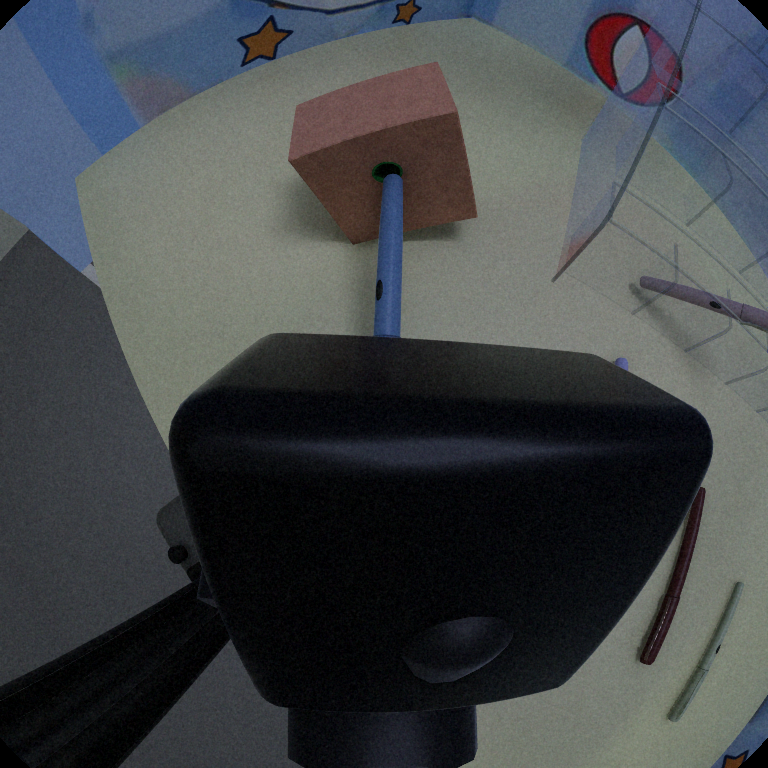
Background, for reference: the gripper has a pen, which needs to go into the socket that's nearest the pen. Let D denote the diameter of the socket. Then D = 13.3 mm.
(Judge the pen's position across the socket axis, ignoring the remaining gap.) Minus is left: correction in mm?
-2.6 mm
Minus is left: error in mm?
2.6 mm
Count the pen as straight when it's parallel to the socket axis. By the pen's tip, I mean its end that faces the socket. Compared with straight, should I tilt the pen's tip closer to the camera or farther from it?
Farther from the camera.
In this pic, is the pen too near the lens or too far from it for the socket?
Too far
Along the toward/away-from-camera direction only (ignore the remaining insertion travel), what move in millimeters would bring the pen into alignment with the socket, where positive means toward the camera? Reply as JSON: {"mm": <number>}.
{"mm": 2.1}
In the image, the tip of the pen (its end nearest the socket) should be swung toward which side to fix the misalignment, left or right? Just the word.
left
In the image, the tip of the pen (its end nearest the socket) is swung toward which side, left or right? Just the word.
right
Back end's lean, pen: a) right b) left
b
